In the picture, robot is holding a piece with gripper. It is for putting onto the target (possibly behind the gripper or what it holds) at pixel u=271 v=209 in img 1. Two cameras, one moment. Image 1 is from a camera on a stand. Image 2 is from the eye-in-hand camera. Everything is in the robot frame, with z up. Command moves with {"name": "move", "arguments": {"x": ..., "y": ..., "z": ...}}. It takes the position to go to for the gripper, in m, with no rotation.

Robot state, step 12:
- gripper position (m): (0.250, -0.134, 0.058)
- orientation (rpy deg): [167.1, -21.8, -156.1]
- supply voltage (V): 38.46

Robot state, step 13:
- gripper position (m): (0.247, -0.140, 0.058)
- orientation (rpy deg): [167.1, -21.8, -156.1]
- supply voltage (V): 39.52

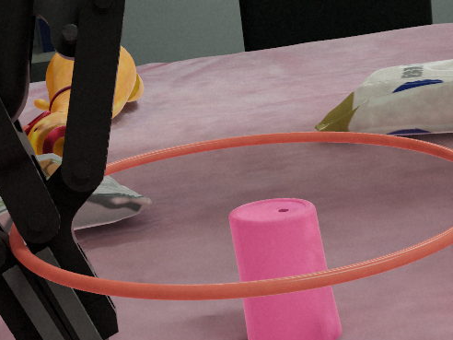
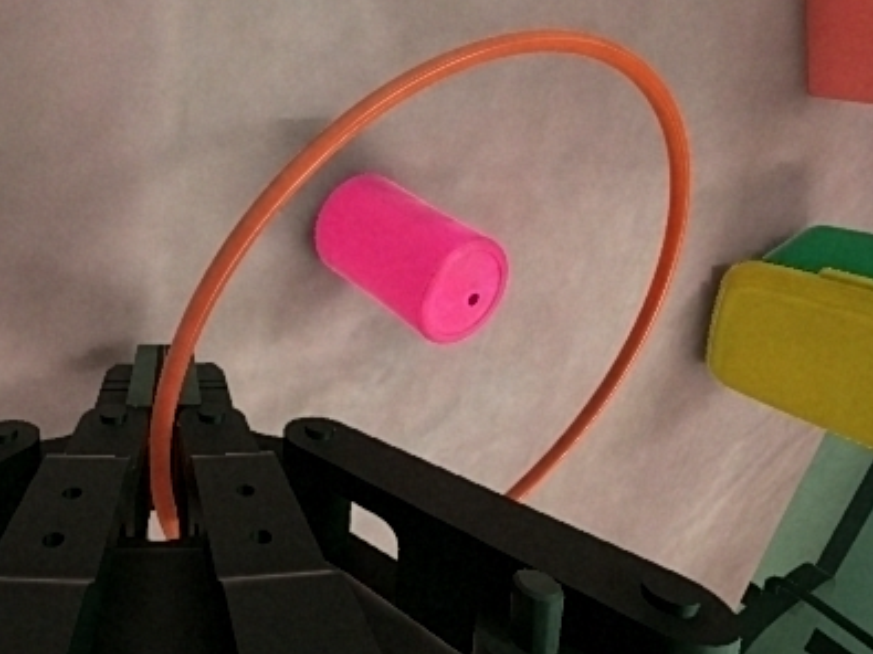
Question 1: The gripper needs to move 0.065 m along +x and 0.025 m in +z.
{"name": "move", "arguments": {"x": 0.312, "y": -0.140, "z": 0.083}}
